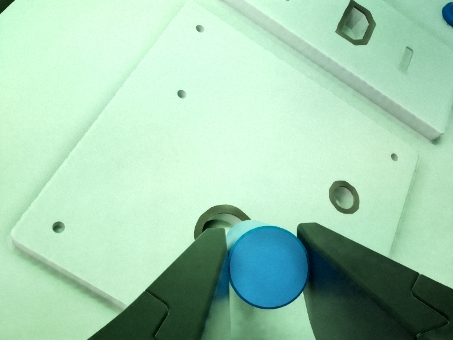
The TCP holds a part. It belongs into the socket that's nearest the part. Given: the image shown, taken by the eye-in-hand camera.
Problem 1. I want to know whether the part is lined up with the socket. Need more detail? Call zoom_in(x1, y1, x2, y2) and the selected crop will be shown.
zoom_in(173, 60, 453, 340)
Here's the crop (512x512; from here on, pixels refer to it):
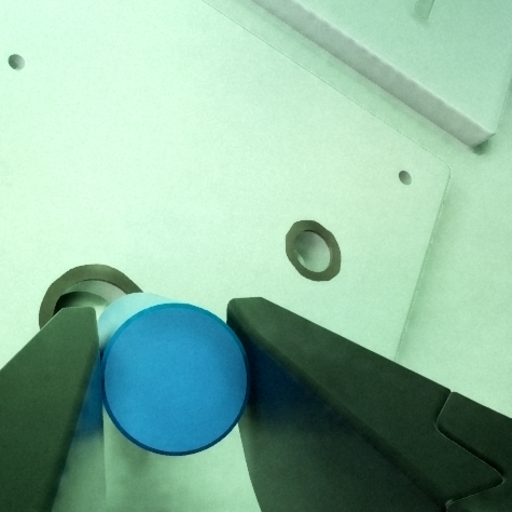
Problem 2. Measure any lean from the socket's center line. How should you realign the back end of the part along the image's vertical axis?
Tilt it up
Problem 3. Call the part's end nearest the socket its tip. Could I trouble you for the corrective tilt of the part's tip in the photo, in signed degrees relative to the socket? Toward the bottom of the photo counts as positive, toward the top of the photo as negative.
+18°
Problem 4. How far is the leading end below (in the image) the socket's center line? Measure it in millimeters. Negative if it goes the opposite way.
5.5
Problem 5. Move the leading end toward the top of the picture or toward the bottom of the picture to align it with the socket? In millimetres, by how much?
up, 5.5 mm
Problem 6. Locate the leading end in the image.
(142, 342)
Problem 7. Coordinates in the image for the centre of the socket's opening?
(99, 326)
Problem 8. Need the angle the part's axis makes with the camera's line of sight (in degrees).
6°
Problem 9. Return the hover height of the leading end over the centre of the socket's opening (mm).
12.3 mm
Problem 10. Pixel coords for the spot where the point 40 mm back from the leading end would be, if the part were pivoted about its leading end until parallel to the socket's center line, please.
(268, 267)
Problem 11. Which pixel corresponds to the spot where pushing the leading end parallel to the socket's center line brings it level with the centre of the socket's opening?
(114, 358)
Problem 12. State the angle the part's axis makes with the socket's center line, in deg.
26°
